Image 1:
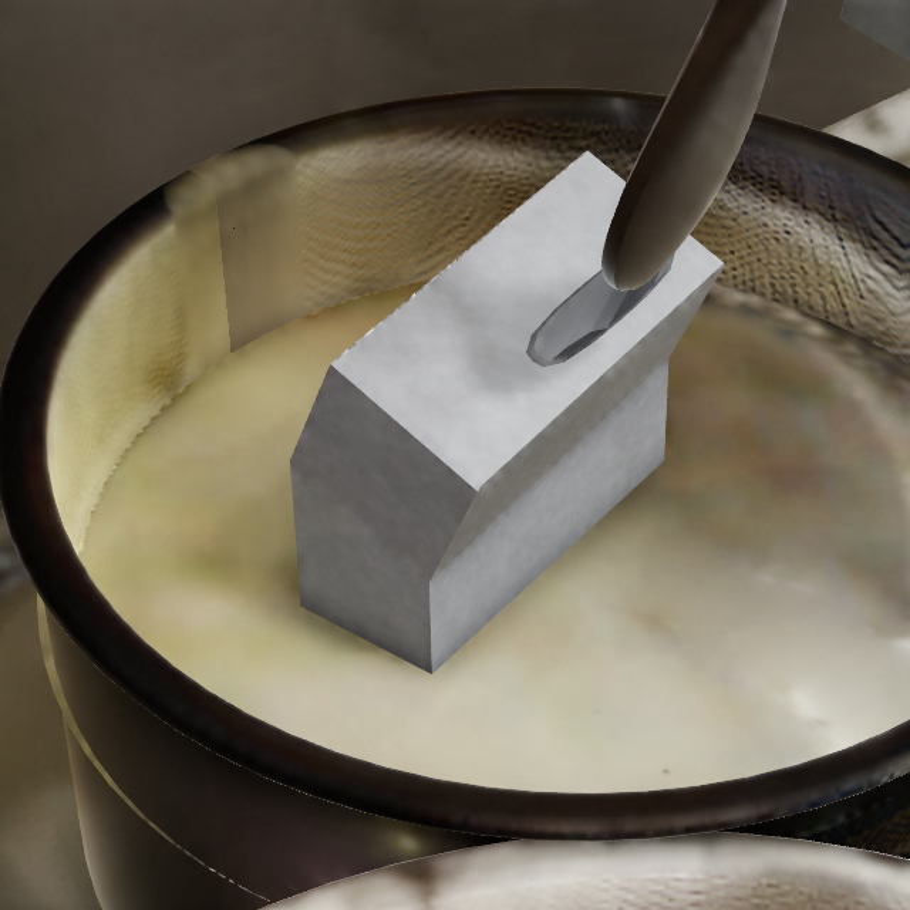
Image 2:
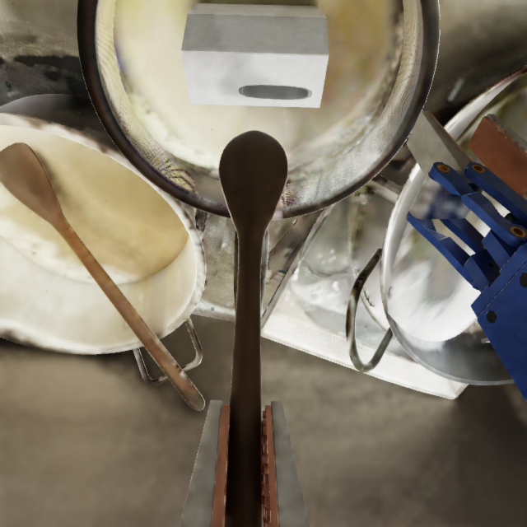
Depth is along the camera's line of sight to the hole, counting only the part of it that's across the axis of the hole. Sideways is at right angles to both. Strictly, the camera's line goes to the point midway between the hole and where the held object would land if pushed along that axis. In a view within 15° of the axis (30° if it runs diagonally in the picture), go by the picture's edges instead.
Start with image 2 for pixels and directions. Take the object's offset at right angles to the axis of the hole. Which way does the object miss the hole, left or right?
left

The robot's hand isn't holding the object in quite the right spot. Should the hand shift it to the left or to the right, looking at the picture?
It should shift it to the right.

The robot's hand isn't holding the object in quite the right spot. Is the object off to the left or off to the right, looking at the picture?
It's off to the left.

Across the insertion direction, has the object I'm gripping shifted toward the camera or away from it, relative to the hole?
It has shifted away from the camera.

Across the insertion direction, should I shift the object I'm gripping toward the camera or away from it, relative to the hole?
I should shift it toward the camera.

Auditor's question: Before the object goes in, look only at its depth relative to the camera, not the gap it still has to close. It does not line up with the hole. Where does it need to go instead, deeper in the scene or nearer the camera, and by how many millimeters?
Nearer the camera, 7.0 mm

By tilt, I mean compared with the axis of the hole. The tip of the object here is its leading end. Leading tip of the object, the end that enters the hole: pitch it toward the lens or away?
Toward the lens

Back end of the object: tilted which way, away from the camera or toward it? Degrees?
Toward the camera, 5°

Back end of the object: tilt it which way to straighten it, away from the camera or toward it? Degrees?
Away from the camera, 5°
